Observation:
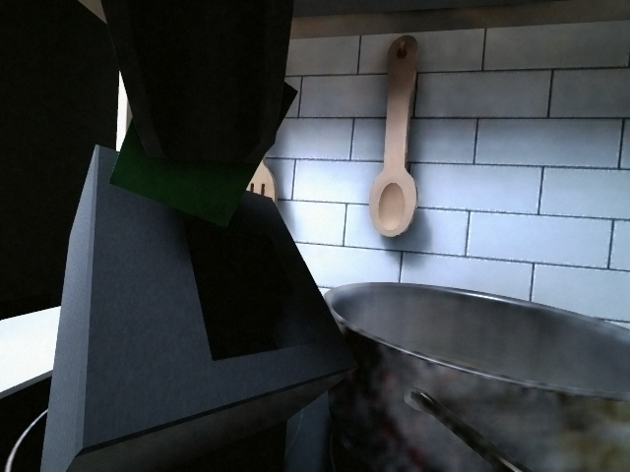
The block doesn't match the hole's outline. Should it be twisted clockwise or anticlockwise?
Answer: anticlockwise
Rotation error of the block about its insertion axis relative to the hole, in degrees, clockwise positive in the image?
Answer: +18
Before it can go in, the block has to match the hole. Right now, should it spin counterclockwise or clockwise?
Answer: counterclockwise
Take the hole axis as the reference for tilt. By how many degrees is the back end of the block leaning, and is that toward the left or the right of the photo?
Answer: 3°, toward the left.
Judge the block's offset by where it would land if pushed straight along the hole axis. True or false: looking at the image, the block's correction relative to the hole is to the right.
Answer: True
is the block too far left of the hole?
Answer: yes
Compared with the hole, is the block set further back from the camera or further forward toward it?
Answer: Further back
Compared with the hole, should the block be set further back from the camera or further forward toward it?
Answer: Further forward
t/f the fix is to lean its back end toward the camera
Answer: true
